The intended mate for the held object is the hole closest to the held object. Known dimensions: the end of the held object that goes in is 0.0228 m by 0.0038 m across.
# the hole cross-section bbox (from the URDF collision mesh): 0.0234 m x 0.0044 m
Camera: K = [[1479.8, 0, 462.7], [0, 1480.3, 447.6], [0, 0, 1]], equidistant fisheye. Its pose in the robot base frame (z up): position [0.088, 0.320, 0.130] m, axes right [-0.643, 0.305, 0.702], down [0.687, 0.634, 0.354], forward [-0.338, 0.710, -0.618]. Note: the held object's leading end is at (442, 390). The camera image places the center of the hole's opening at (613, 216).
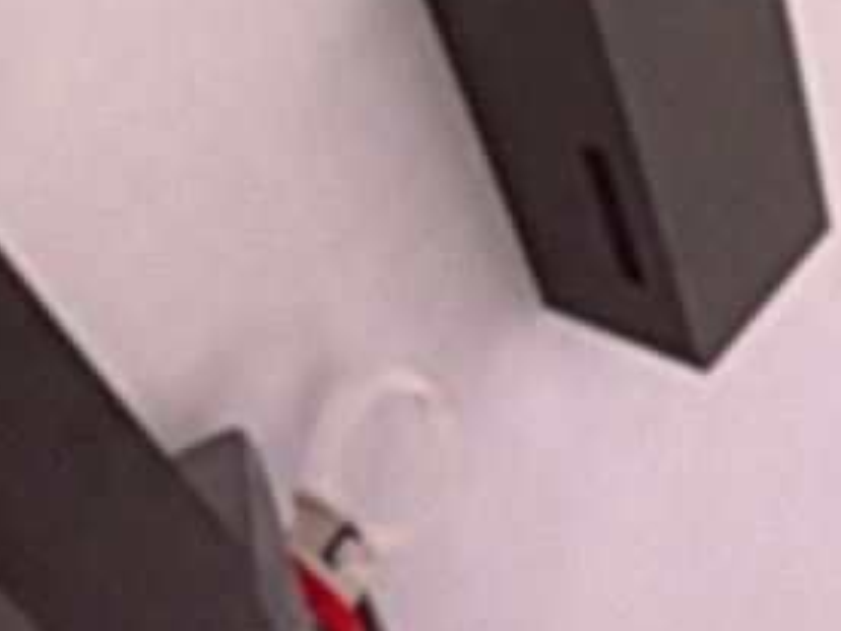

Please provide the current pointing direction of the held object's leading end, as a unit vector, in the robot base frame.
[-1.00, -0.04, -0.08]
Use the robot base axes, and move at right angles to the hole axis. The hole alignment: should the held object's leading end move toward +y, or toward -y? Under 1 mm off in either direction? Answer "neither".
-y
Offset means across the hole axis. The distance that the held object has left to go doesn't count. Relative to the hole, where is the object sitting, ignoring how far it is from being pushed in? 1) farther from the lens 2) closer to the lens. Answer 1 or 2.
1
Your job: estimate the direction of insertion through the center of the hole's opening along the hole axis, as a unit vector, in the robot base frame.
[-1.00, 0.00, 0.00]
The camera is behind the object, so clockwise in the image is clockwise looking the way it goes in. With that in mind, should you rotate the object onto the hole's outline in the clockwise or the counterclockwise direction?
Rotate it in the clockwise direction.
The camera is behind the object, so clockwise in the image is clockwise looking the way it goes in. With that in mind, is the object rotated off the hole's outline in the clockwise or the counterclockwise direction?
It's rotated off in the counterclockwise direction.
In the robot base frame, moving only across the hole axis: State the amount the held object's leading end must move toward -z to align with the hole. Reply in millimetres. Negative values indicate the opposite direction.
-6.1
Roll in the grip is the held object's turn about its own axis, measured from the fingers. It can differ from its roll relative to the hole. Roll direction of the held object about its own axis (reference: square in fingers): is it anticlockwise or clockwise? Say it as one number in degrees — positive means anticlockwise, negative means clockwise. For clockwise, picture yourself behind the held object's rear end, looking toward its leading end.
1
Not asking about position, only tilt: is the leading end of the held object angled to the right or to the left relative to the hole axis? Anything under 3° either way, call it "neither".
Left
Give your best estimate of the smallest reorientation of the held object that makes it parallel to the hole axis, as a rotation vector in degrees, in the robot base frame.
[0, 5, -2]
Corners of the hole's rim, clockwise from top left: (575, 139), (603, 148), (648, 288), (621, 278)
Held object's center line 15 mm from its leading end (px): (369, 483)
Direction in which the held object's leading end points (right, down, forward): [0.57, -0.74, 0.36]
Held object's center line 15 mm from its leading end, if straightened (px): (360, 476)
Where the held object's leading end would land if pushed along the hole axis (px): (588, 239)
